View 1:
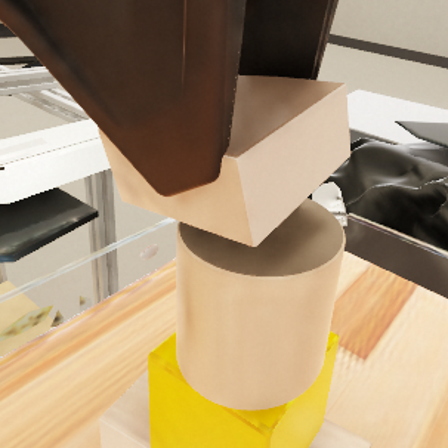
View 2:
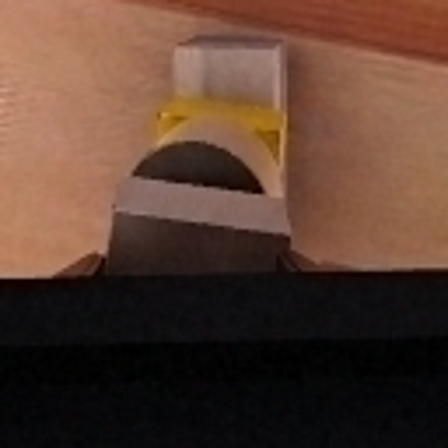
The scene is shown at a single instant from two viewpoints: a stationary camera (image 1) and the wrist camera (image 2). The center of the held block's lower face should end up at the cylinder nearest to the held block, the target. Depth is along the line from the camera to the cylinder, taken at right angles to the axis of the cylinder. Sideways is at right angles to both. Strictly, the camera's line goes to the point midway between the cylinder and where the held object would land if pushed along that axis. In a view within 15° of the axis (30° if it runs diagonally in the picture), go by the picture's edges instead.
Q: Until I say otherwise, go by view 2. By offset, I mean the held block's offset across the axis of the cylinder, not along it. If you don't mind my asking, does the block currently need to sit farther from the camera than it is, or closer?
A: closer
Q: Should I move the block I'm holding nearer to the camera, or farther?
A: I should move it nearer.
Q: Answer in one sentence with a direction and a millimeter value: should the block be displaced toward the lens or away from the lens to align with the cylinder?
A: It should be displaced 4.1 mm toward the lens.
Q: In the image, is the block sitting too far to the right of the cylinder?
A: Yes
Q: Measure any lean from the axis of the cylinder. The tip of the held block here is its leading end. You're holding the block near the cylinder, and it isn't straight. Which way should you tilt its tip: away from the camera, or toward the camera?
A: away
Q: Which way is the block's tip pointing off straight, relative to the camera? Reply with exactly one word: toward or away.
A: toward
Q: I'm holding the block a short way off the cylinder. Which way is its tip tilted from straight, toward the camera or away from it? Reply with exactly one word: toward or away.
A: toward
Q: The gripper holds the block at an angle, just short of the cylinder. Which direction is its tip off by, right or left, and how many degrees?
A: Left, 13 degrees
